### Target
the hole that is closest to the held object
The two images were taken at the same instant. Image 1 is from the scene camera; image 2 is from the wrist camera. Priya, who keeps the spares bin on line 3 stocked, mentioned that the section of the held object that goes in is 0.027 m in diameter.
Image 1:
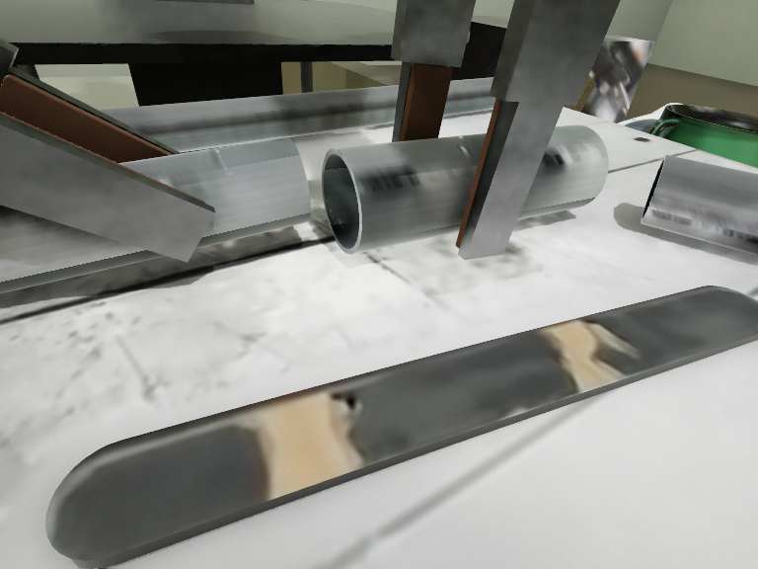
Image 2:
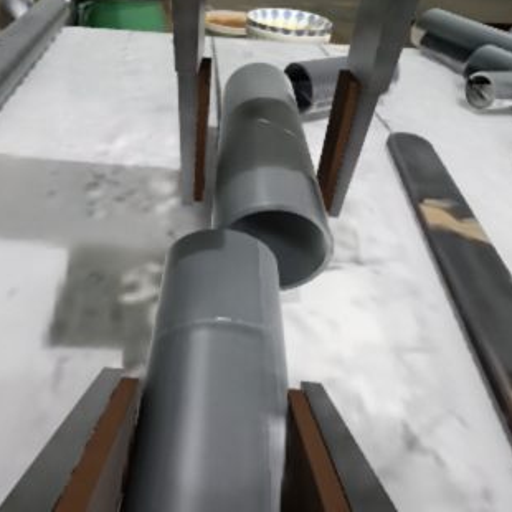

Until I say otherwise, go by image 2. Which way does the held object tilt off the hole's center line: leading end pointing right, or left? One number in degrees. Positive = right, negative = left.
+1.1

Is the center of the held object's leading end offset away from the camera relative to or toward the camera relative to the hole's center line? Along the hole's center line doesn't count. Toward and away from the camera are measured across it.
Toward

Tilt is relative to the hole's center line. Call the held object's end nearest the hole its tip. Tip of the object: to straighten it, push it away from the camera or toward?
Away

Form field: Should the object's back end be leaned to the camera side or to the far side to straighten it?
The back end should be leaned 2.8° to the camera side.
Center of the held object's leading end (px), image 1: [296, 180]
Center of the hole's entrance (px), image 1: [341, 202]
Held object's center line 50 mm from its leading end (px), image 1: [124, 213]
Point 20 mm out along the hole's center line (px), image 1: [278, 213]
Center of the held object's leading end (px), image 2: [221, 267]
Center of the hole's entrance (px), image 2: [270, 250]
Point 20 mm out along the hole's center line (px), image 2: [276, 316]
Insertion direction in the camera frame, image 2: [0.02, -0.60, 0.80]
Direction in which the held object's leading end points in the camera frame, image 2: [0.04, -0.64, 0.77]
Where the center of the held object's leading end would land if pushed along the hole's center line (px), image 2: [222, 238]
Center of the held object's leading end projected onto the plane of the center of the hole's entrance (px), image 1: [326, 176]
